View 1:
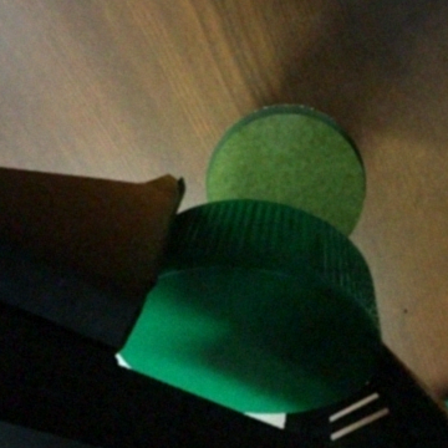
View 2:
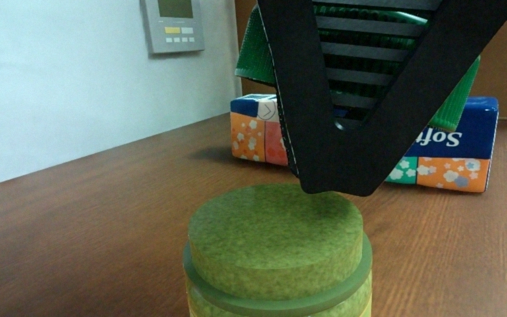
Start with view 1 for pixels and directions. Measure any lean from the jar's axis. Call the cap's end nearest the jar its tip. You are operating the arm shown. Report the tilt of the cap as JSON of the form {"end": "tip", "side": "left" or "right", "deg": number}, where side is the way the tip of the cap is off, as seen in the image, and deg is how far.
{"end": "tip", "side": "right", "deg": 2}
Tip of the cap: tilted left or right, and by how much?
Right by 2°
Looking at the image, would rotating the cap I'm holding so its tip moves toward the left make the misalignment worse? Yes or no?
No
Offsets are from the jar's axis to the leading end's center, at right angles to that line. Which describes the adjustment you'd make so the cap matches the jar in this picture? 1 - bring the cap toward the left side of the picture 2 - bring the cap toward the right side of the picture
2
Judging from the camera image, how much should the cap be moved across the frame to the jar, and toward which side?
8 mm toward the right
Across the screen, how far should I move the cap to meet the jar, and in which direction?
8 mm to the right
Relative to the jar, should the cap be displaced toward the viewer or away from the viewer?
Toward the viewer
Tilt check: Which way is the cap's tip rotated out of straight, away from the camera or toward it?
The tip is rotated 20° toward the camera.
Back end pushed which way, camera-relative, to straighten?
Toward the camera.
